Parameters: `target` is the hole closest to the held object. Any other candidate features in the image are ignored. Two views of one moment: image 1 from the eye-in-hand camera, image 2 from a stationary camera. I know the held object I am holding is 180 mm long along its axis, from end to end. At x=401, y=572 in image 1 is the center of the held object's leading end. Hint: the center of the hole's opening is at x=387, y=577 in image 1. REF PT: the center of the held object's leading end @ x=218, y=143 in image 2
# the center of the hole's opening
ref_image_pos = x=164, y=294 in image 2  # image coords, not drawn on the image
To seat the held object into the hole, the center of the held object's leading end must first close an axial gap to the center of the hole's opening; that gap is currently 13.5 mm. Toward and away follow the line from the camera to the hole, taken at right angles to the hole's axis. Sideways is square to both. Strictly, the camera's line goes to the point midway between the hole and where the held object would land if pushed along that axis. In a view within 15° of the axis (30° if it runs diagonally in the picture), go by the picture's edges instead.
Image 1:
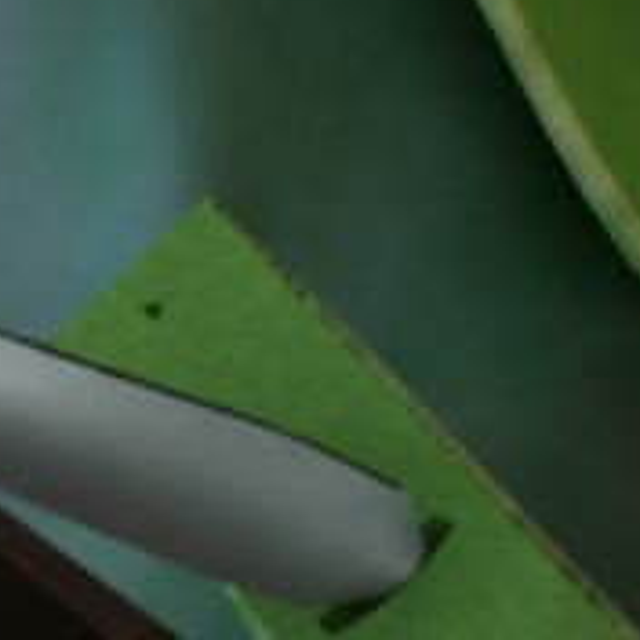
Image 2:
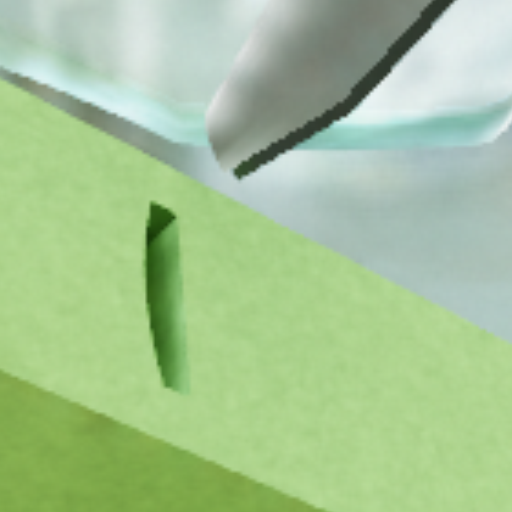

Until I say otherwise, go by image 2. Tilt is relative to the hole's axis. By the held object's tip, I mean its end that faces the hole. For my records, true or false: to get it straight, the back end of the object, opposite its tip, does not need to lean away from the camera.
True

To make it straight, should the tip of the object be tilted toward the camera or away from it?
The tip should be tilted 8° away from the camera.
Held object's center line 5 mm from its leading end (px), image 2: x=274, y=79
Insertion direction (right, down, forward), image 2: [-0.58, 0.44, 0.68]
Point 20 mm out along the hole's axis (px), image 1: x=310, y=516
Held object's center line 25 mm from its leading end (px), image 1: x=259, y=509
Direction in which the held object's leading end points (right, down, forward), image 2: [-0.60, 0.55, 0.58]
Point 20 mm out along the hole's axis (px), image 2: x=371, y=87
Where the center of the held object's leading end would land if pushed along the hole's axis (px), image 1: x=451, y=612

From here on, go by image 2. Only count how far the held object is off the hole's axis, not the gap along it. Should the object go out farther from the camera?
Yes
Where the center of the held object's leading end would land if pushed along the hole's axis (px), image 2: x=85, y=282
